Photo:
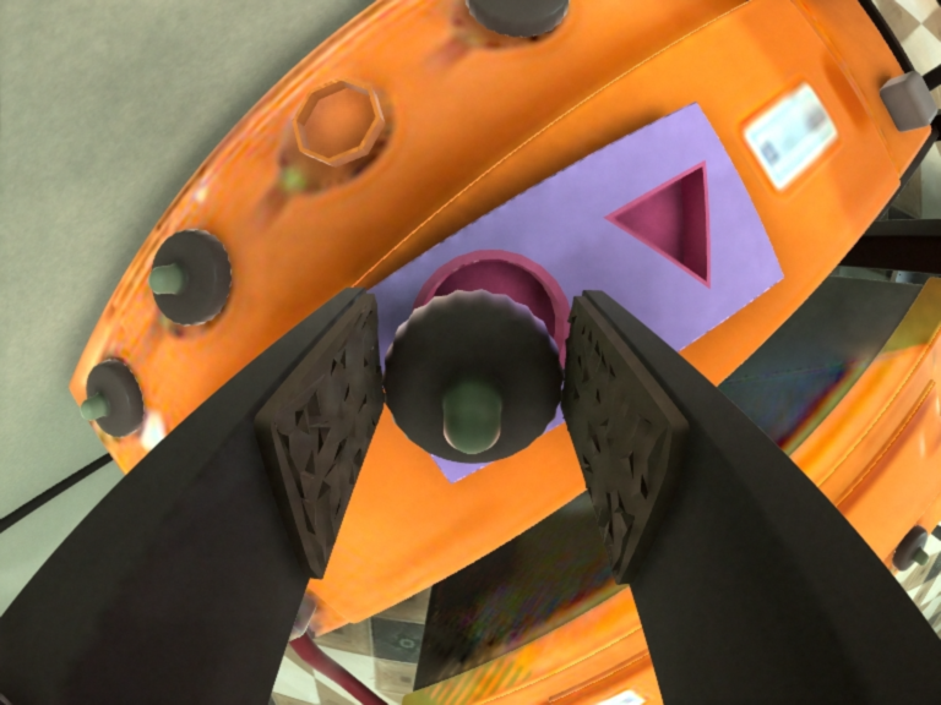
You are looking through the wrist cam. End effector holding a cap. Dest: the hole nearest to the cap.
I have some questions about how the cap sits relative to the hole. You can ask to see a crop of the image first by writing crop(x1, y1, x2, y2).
crop(280, 220, 630, 570)
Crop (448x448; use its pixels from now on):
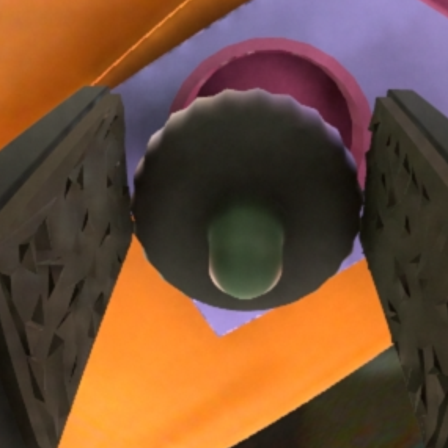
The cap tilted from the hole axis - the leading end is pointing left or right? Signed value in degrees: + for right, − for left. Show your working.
Leading end at [247, 193]
20 mm back along its center line: [245, 260]
If it were straight, that would be at [241, 232]
The difference has a component of 3.8 px right
At about 7.84 px/mm, that's 3.8 / 7.84 = 0.5 mm
Its back end leans asin(0.5 / 20) = 1° that way, so its leading end points left
=> -1
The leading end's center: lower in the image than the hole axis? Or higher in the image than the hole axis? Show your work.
Leading end at [247, 193], hole at [270, 144]
Gap along the axis ≈ 22.7 mm
Pushed straight in, it lands at [251, 166]
Its miss has a component of 22.5 px down in the image
Scale that way ≈ 4.85 px/mm
Offset = 22.5 / 4.85 = 4.6 mm
=> Lower
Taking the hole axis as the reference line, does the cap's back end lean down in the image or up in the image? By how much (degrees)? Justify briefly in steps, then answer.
Leading end at [247, 193]
20 mm back along its center line: [245, 260]
If it were straight, that would be at [241, 232]
The difference has a component of 28.8 px down in the image
At about 7.33 px/mm, that's 28.8 / 7.33 = 3.9 mm
Its back end leans asin(3.9 / 20) = 11° that way, so its leading end points up in the image
=> 11 deg down
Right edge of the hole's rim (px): [364, 145]
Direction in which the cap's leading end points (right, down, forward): [0.02, -0.39, 0.92]
